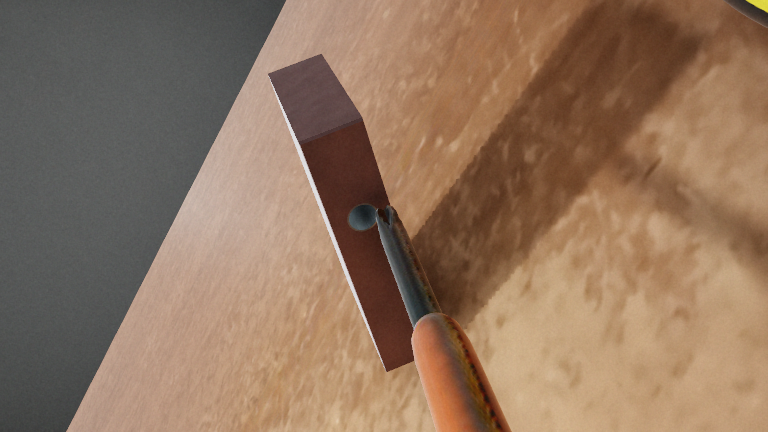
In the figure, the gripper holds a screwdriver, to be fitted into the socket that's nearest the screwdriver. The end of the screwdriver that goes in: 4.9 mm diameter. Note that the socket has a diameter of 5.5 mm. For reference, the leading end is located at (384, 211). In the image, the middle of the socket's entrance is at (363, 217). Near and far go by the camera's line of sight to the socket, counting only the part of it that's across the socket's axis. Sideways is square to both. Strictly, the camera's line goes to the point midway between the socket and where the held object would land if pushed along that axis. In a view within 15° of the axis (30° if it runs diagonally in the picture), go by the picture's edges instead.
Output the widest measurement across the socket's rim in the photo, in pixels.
29
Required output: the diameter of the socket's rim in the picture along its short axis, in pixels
24
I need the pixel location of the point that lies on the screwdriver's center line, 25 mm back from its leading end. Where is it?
(413, 285)
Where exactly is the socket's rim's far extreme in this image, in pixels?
(368, 227)
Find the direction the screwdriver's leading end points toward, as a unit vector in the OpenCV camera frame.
[-0.19, -0.47, 0.86]
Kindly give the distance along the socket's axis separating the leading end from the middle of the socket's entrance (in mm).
2.1
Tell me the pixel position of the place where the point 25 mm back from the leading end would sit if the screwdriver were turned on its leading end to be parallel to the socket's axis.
(428, 290)
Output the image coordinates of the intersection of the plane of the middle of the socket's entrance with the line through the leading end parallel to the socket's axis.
(381, 206)
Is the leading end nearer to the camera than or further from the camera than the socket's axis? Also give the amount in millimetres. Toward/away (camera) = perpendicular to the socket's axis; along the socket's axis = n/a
0.3 mm nearer
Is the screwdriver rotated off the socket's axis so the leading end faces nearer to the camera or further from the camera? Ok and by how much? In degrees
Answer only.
5.1° further
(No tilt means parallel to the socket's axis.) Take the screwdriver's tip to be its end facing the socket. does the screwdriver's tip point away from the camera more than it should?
yes
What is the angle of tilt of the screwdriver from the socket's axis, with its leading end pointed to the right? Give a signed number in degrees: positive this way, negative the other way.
3.8
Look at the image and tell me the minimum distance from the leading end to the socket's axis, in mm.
4.0
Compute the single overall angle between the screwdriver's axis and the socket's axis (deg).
6.4
